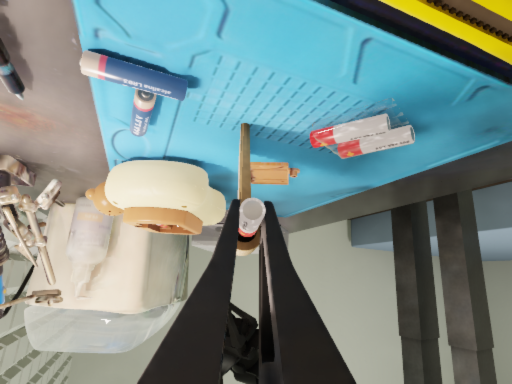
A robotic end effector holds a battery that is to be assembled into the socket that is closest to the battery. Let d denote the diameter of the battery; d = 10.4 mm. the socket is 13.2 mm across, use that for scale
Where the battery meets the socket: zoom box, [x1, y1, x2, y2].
[210, 170, 310, 270]
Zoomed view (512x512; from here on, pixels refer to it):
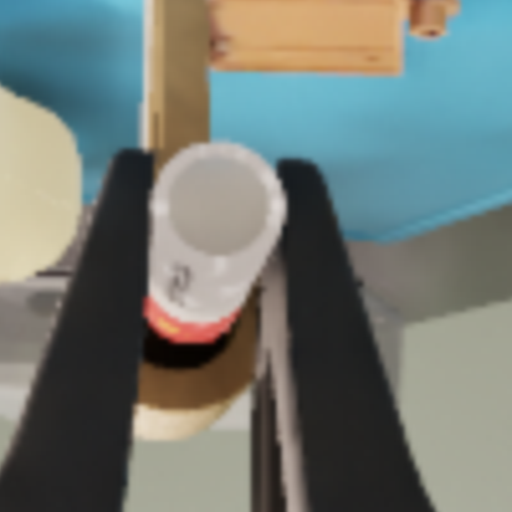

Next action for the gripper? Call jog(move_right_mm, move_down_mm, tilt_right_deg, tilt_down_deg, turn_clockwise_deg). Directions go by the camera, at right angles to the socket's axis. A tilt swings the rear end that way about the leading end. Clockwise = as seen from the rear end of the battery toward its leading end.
jog(-1.2, 1.1, 0, 0, 0)

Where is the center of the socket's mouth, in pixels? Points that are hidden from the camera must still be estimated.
(178, 306)

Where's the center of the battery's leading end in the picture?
(190, 295)

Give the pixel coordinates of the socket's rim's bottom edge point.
(178, 370)

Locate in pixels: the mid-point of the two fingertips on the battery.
(211, 185)

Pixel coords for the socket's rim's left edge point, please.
(115, 306)

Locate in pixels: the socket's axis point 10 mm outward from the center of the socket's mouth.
(183, 291)

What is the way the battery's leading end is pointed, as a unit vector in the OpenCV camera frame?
[-0.08, 0.27, 0.96]

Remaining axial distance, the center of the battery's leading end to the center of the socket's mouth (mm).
Unclear from nearly end-on: roughly 0 to 11 mm. A side view would settle it.

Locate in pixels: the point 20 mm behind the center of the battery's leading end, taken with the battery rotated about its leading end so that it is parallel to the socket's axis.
(202, 262)

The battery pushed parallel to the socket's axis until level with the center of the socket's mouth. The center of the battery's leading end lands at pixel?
(190, 296)
